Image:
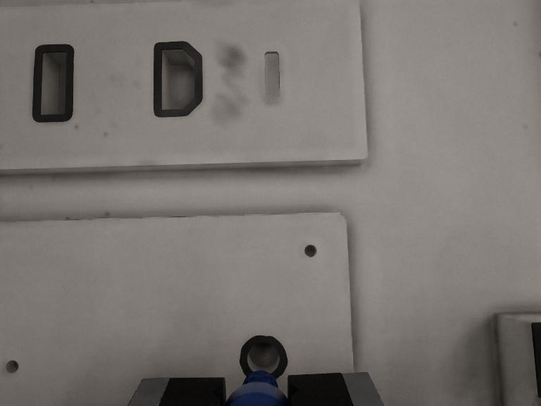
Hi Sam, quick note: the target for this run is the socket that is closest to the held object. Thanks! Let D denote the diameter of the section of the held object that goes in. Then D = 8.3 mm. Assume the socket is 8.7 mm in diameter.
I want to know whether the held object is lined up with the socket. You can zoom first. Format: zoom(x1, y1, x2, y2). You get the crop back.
zoom(200, 296, 310, 406)
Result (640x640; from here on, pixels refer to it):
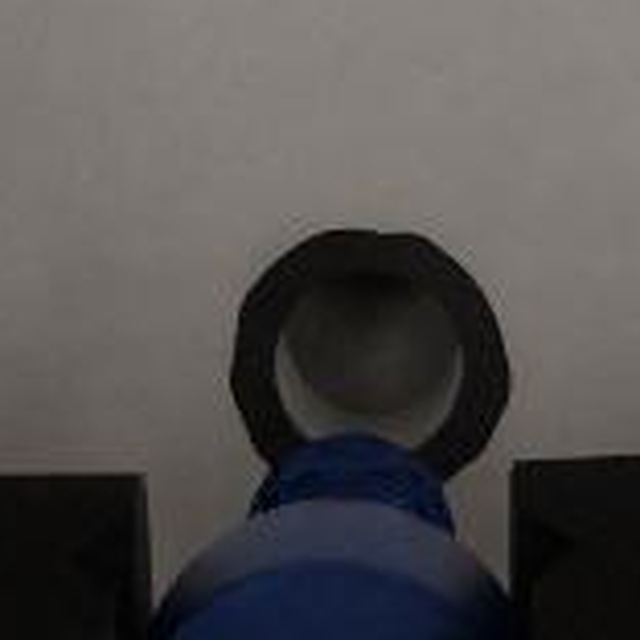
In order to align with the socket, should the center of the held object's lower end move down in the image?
no
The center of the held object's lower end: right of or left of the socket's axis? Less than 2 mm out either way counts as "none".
none
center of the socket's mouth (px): (368, 367)
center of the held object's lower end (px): (350, 538)
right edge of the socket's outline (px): (463, 367)
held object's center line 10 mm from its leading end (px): (343, 610)
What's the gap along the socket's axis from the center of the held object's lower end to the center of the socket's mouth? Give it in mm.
Can't tell exactly from nearly end-on: roughly 14 to 28 mm. A side view would help.
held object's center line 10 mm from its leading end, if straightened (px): (341, 616)
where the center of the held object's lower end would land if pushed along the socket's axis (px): (363, 415)
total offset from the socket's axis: 2.2 mm
